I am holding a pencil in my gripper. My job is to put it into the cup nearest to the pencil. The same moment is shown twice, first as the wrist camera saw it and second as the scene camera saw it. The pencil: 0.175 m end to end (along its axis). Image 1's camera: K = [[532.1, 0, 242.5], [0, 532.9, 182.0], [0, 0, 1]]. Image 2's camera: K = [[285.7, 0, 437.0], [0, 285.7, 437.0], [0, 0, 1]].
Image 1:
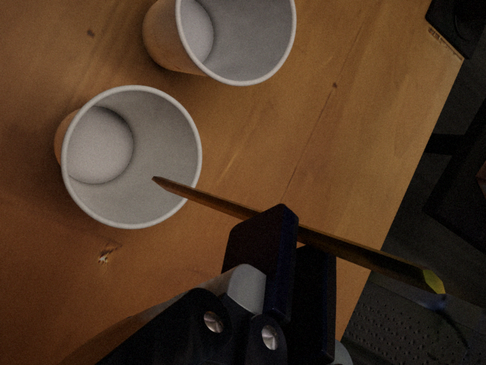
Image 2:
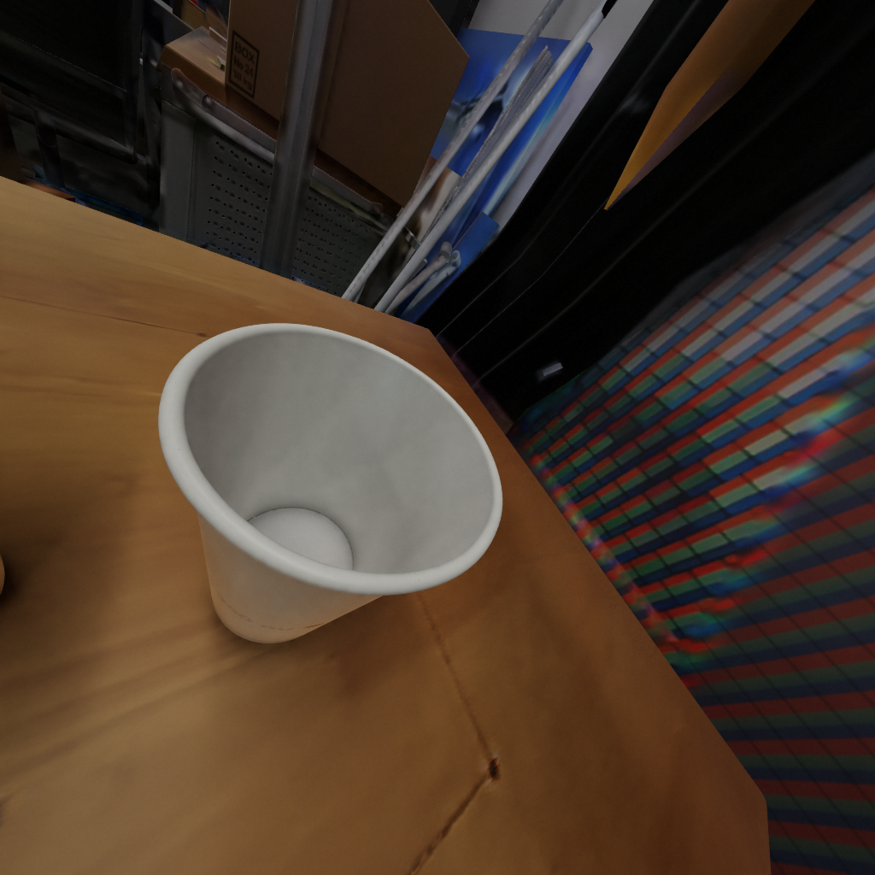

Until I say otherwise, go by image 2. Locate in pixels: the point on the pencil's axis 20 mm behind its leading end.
x=739, y=37
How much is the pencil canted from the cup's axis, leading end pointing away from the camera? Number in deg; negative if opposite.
0
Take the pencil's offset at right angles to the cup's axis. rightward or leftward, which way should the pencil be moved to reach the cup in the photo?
leftward
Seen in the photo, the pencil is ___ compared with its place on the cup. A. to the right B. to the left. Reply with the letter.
A
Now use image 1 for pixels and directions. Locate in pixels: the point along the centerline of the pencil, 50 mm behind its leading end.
x=193, y=194
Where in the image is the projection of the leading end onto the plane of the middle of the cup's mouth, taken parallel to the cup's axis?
x=116, y=165
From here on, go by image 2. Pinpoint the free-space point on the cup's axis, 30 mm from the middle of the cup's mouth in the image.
x=433, y=332
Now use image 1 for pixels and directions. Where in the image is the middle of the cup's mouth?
x=136, y=159
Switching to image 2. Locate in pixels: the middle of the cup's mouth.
x=379, y=421
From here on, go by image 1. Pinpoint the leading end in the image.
x=152, y=179
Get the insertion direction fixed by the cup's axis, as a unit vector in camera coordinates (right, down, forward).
[-0.49, -0.14, 0.86]
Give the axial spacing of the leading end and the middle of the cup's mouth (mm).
63.6 mm
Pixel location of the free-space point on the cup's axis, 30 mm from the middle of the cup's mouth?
x=153, y=164
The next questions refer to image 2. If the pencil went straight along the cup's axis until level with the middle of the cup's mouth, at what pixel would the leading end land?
x=418, y=448
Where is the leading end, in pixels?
x=605, y=209
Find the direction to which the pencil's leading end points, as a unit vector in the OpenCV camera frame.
[-0.52, 0.65, 0.56]
